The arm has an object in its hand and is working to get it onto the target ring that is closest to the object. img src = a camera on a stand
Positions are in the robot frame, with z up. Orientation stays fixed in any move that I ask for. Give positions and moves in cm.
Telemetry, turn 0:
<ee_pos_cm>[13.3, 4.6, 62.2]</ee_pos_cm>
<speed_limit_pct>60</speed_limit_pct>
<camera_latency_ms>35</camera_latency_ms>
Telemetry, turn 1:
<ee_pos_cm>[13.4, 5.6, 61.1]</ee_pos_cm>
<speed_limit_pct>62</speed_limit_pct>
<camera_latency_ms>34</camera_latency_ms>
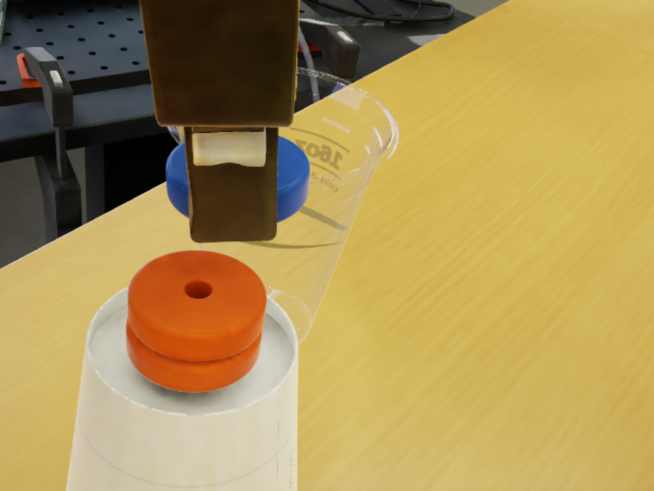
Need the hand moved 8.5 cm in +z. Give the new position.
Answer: [13.4, 5.6, 69.6]
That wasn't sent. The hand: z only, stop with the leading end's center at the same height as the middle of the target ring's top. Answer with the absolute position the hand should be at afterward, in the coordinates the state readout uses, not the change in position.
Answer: [13.4, 5.6, 58.6]
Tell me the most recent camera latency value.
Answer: 34 ms
